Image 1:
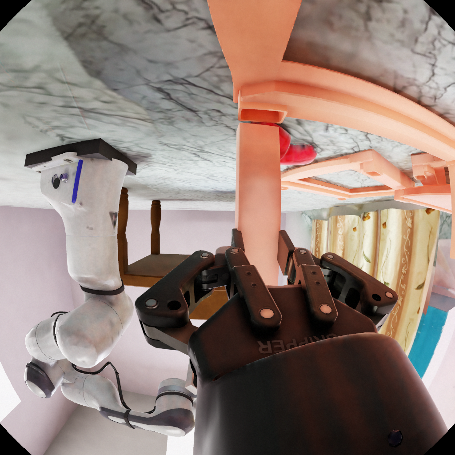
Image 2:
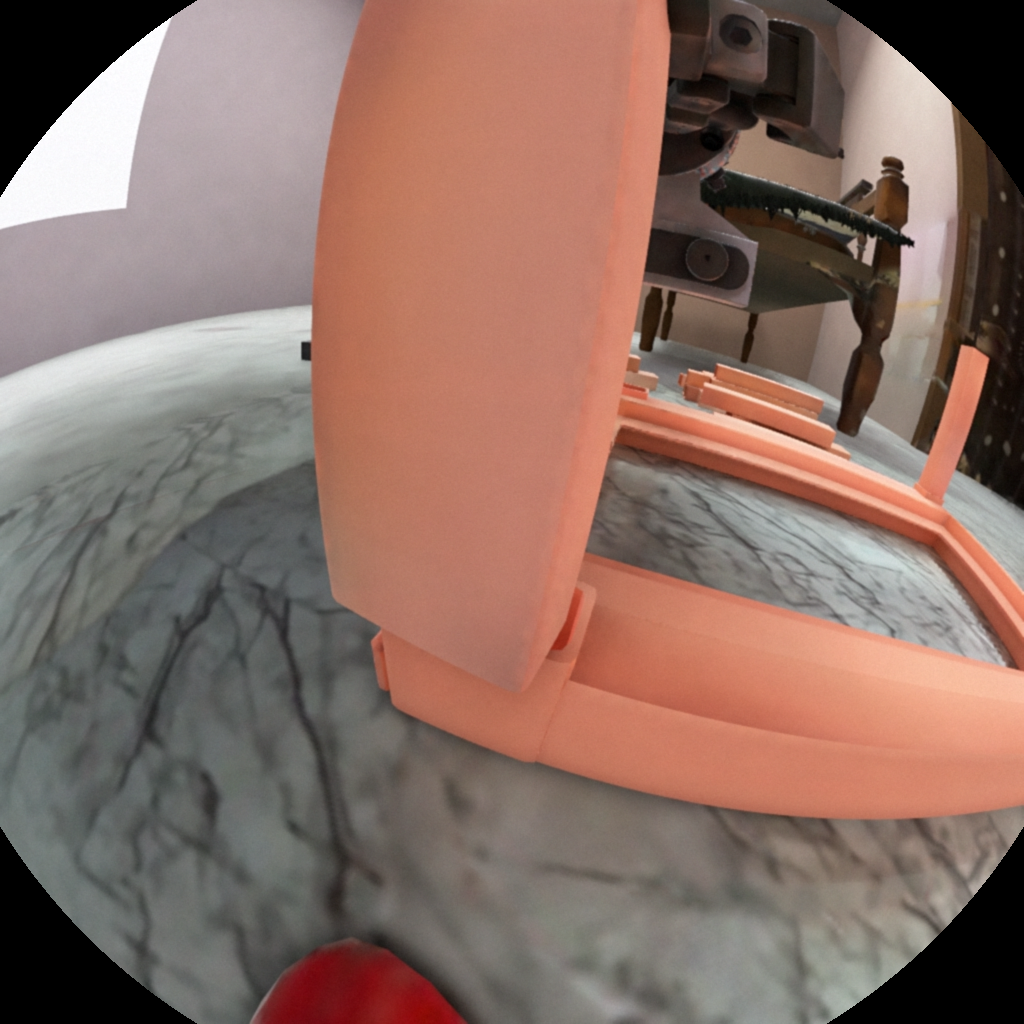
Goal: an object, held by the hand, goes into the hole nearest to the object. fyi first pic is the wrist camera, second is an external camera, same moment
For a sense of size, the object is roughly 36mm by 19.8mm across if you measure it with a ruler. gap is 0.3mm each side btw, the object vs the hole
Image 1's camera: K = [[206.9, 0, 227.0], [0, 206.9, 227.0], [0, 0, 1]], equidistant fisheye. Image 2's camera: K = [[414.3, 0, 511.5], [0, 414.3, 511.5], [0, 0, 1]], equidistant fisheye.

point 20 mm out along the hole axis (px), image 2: (500,504)
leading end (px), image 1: (257,129)
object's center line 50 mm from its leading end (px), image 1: (257,181)
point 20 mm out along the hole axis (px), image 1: (262,136)
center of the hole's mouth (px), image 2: (490,591)
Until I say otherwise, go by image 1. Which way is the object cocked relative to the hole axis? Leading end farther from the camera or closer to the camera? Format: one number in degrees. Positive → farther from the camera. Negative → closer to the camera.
+1
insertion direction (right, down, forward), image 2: [-0.12, 0.86, 0.49]
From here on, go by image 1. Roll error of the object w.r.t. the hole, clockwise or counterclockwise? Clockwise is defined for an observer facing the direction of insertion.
clockwise
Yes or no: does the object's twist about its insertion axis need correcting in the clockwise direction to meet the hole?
No
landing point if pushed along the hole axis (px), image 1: (257,123)
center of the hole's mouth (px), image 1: (261,115)
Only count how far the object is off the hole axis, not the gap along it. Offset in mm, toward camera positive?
-14.2 mm
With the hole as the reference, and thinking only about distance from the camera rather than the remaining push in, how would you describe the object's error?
Further from the camera than the target
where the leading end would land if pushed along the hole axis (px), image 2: (447,635)
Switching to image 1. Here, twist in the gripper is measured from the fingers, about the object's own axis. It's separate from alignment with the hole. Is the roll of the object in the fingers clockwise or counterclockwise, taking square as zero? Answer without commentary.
clockwise
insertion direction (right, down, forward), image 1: [0.02, -1.00, -0.02]
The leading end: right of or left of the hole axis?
left
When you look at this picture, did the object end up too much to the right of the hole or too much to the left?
left
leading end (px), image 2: (448,608)
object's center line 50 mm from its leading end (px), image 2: (474,274)
